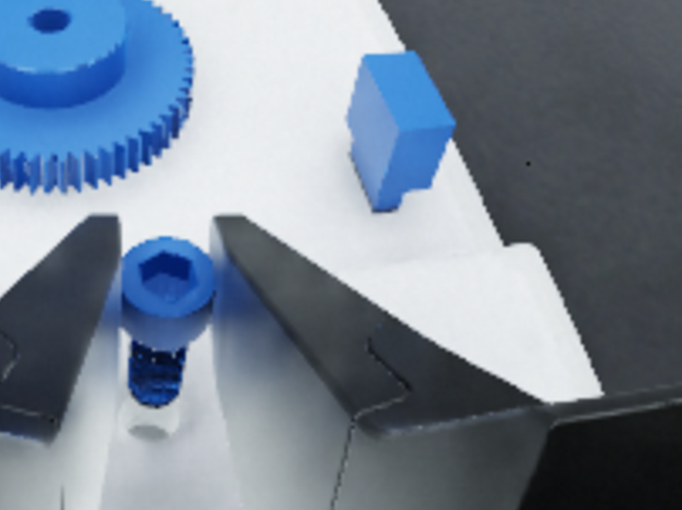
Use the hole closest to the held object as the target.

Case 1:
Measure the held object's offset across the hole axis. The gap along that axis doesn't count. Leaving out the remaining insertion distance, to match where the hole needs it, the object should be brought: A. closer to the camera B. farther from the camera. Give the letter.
A

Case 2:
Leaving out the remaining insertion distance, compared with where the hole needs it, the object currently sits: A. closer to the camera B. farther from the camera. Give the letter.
B

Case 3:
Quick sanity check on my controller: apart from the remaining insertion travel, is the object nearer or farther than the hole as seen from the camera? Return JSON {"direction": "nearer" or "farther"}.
{"direction": "farther"}
